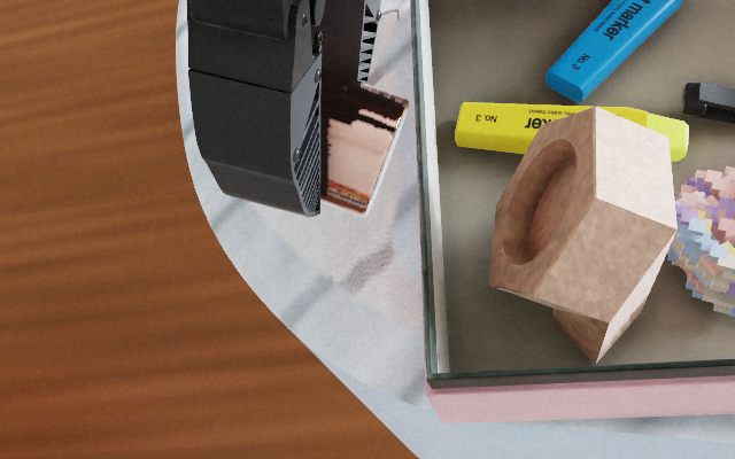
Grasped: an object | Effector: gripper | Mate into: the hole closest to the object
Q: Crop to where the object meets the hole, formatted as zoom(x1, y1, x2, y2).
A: zoom(230, 0, 680, 450)
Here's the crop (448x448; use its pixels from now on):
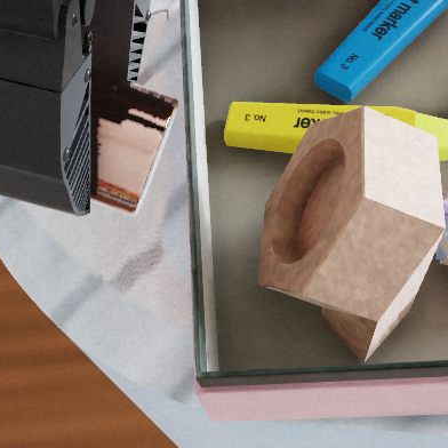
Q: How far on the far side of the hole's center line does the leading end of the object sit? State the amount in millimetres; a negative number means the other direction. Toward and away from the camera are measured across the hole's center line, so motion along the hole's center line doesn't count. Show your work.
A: Leading end at [157, 159], hole at [305, 201]
Gap along the axis ≈ 52.7 mm
Pushed straight in, it lands at [293, 211]
Its miss has a component of 7.6 px farther from the camera
Scale that way ≈ 1.15 px/mm
Offset = 7.6 / 1.15 = 6.6 mm
Answer: 6.6
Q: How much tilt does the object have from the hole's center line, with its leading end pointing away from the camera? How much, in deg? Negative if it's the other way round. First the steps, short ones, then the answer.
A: If it were straight, the object would be seen about 80° from end-on
It's seen about 92° from end-on
Its rear end leans 92 - 80 = 12° farther from the camera, so its leading end points closer to the camera
Answer: -12
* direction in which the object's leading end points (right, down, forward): [0.93, 0.36, -0.03]
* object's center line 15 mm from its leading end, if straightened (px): [116, 144]
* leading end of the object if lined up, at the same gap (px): [165, 147]
